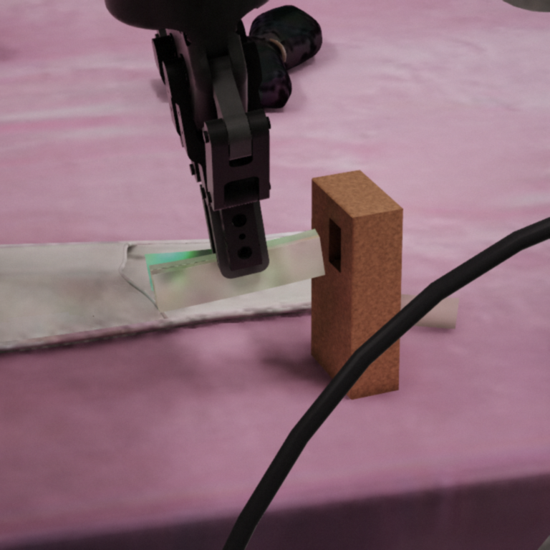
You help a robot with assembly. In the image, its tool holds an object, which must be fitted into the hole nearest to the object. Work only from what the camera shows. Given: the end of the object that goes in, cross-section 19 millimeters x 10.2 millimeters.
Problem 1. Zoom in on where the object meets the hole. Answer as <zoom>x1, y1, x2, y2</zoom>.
<zoom>140, 160, 380, 400</zoom>
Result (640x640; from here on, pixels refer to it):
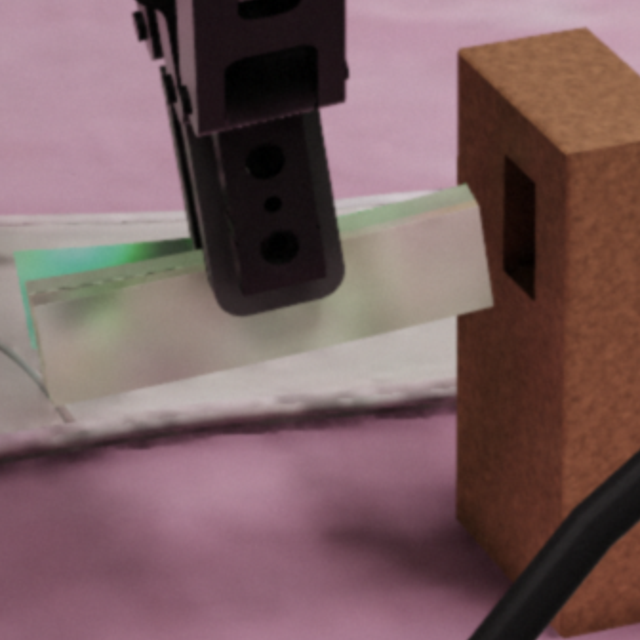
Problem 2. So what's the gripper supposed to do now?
Tilt the object's tail end 2° up in the image and 13° toward the camera, pivoting on its leading end. Shift the object 1.7 mm up in the image. Then slide it straight in.
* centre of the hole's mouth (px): (519,227)
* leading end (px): (480,244)
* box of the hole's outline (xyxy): [503, 152, 535, 301]
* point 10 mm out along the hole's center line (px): (464,237)
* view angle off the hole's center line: 69°
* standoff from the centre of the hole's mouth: 7.3 mm
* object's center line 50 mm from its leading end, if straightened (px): (201,295)
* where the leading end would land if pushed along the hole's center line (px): (519,237)
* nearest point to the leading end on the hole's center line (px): (479,234)
